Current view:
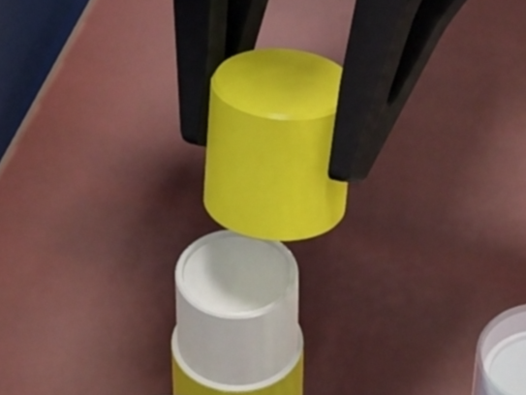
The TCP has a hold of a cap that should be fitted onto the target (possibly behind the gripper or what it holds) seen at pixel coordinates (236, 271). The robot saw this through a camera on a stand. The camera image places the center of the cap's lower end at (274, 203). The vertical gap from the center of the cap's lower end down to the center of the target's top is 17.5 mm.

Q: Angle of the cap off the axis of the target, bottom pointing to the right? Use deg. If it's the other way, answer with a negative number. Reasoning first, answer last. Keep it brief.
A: Bottom at (274, 203)
20 mm back along its center line: (282, 105)
If it were straight, that would be at (275, 121)
The difference has a component of 7.1 px to the right
At about 5.8 px/mm, that's 7.1 / 5.8 = 1.2 mm
Its back end leans asin(1.2 / 20) = 3° that way, so its bottom points to the left
Final answer: -3

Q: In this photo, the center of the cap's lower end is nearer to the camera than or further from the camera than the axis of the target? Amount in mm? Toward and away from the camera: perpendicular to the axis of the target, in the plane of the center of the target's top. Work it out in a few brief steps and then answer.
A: Bottom at (274, 203), target at (236, 271)
Gap along the axis ≈ 17.5 mm
Pushed straight on, it lands at (273, 271)
Its miss has a component of 0.5 px further from the camera
Scale that way ≈ 3.99 px/mm
Offset = 0.5 / 3.99 = 0.1 mm
Final answer: 0.1 mm further

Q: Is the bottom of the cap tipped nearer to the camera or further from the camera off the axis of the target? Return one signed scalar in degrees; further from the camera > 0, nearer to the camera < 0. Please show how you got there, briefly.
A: If it were straight, the cap would be seen about 45° from end-on
It's seen about 59° from end-on
Its back end leans 59 - 45 = 14° further from the camera, so its bottom points nearer to the camera
Final answer: -14

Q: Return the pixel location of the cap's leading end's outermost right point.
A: (344, 207)

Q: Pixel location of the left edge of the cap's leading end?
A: (203, 199)

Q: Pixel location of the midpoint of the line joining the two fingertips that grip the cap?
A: (271, 165)

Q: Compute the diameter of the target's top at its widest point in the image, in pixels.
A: 123

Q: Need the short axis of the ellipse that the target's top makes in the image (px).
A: 89

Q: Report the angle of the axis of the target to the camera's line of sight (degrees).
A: 43

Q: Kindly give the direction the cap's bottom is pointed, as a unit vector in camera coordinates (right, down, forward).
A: [-0.09, 0.84, 0.53]
